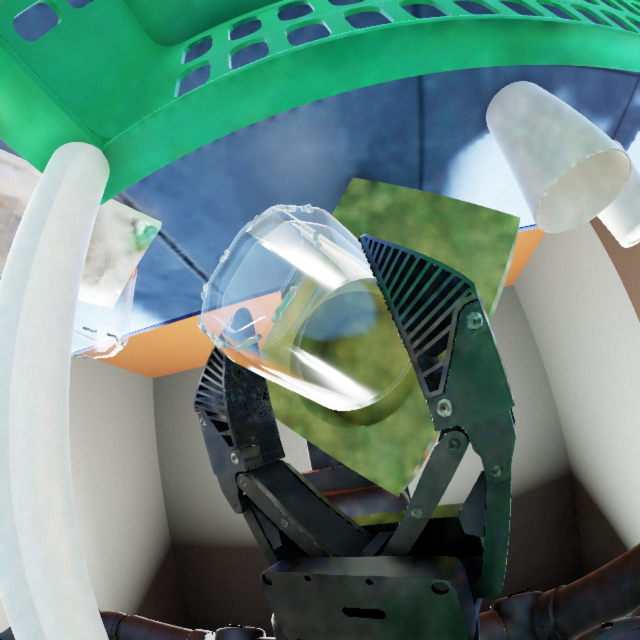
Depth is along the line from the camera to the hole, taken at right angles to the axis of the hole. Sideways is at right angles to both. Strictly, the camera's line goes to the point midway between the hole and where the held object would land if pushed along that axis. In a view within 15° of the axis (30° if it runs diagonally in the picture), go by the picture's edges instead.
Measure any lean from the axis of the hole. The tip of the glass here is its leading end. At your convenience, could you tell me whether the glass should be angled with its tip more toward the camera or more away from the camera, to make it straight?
Away
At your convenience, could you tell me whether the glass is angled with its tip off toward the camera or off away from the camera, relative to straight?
Toward
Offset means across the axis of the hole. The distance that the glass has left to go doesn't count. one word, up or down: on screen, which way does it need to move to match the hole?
down
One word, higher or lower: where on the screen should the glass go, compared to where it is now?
lower
